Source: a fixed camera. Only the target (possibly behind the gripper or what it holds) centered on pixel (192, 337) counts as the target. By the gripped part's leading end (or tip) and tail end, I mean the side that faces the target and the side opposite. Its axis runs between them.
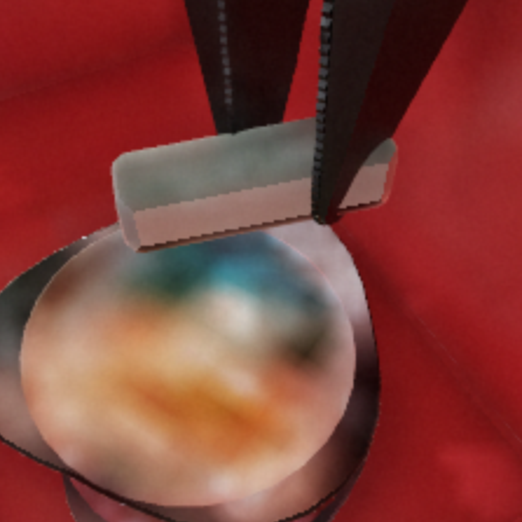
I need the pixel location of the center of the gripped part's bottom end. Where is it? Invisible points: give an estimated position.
(250, 210)
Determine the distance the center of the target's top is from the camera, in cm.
8.1 cm
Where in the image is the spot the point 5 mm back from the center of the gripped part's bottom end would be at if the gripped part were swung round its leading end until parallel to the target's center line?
(254, 182)
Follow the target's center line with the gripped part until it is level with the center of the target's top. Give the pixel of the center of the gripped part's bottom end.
(242, 277)
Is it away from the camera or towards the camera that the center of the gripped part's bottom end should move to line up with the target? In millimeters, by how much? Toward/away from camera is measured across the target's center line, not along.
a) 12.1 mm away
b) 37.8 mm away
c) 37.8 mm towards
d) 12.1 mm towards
d
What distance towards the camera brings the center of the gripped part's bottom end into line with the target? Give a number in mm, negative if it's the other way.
12.1
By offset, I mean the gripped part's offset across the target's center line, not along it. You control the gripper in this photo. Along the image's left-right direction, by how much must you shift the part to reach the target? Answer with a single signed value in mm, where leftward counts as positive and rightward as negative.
+7.5 mm
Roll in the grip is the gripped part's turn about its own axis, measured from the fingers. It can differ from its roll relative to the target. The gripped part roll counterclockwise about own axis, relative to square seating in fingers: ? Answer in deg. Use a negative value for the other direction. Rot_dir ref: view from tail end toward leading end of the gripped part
-35
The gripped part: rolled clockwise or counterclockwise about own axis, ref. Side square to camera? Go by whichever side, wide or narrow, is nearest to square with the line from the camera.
counterclockwise
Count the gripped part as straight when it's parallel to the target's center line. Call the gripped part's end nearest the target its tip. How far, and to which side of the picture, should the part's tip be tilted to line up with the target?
6° to the left
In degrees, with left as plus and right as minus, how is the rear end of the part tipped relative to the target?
+6°
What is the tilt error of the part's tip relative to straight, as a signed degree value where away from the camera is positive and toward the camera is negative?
-12°
